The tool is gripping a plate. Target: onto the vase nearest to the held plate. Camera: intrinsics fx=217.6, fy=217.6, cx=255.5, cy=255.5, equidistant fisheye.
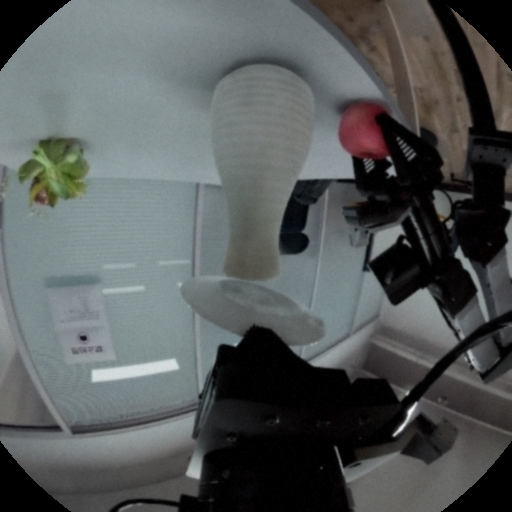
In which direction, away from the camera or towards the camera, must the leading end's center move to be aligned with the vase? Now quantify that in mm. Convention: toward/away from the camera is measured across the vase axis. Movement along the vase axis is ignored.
Can't tell exactly from this view: somewhere between 4.0 mm towards and 12.0 mm away. I'd look again from closer, or from another side.

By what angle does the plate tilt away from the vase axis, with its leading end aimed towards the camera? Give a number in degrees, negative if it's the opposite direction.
-5

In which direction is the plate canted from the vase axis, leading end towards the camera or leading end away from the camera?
away

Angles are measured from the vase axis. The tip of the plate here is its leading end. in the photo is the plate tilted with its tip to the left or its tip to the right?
right

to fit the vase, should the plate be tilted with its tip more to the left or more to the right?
left
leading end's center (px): (258, 295)
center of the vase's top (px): (251, 271)
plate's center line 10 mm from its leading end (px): (255, 304)
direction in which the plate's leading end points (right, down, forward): [0.30, -0.95, -0.11]
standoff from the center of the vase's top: 24.6 mm
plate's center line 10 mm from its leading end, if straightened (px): (257, 304)
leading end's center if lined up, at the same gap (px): (249, 294)
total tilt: 14°
